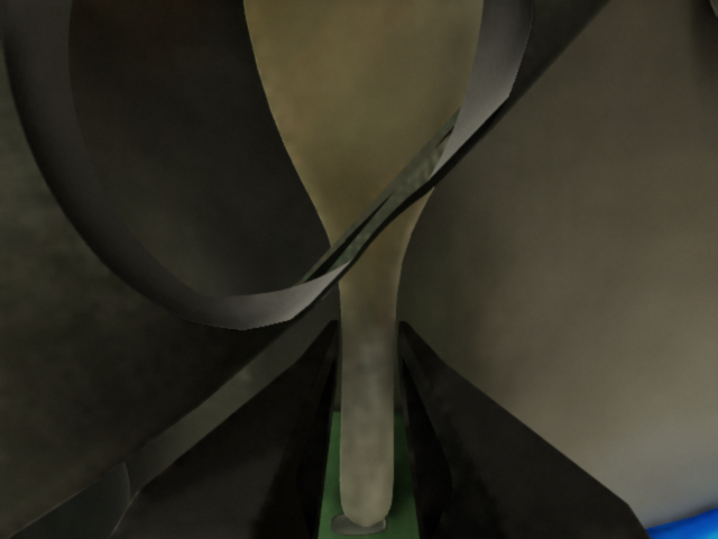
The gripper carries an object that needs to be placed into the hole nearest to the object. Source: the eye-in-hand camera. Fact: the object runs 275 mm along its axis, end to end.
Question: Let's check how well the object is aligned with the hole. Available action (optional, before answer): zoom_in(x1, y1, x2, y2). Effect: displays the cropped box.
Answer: zoom_in(240, 329, 450, 539)
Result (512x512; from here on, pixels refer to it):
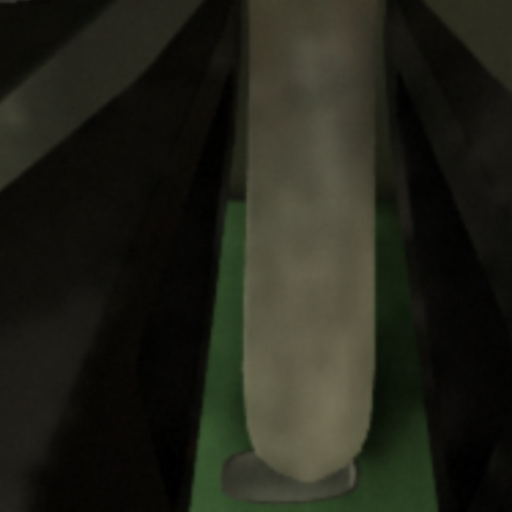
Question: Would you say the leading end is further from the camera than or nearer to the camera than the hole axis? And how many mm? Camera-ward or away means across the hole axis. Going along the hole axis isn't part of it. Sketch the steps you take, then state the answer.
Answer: Leading end at [307, 459], hole at [290, 473]
Gap along the axis ≈ 1.2 mm
Pushed straight in, it lands at [307, 462]
Its miss has a component of 11.3 px further from the camera
Scale that way ≈ 6.04 px/mm
Offset = 11.3 / 6.04 = 1.9 mm
Final answer: further, 1.9 mm
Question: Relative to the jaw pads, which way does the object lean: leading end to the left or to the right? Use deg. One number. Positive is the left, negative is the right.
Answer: 0
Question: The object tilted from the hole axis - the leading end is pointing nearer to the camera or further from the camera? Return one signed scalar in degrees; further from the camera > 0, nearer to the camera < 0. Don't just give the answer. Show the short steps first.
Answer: If it were straight, the object would be seen about 26° from end-on
It's seen about 32° from end-on
Its rear end leans 32 - 26 = 6° further from the camera, so its leading end points nearer to the camera
Final answer: -6
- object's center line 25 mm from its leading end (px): [308, 367]
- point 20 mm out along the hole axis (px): [290, 412]
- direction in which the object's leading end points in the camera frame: [0.00, 0.97, 0.24]
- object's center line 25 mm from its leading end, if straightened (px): [309, 382]
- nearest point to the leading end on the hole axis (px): [290, 469]
